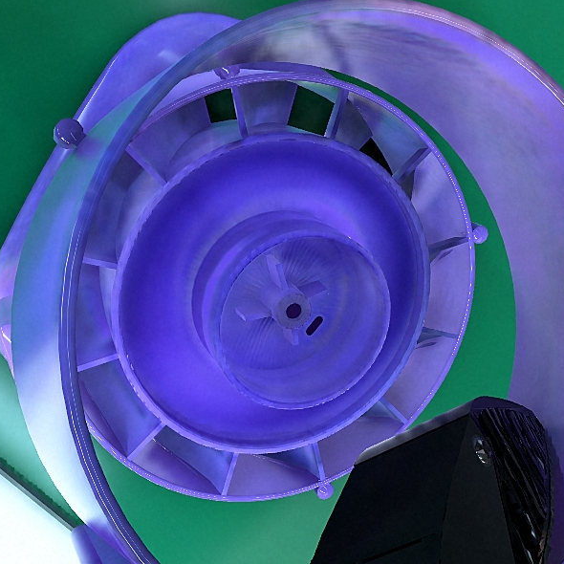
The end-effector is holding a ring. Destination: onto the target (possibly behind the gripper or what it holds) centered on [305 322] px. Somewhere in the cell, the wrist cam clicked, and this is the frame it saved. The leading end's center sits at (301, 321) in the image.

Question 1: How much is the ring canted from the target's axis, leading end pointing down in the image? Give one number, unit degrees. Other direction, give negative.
17.8
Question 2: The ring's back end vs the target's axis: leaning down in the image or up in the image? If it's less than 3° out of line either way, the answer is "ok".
up
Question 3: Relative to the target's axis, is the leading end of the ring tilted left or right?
left
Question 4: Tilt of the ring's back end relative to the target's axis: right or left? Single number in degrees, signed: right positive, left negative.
3.8
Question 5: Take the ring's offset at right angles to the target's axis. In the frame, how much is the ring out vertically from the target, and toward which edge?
8.2 mm, toward the top edge
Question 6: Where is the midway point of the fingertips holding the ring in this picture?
(534, 448)
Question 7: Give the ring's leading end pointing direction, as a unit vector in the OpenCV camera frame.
[-0.40, 0.06, 0.91]
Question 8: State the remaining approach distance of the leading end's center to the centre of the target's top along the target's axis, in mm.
19.9 mm
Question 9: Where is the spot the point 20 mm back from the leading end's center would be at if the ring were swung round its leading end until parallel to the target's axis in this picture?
(333, 351)
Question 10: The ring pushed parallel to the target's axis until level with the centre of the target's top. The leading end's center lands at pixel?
(274, 295)
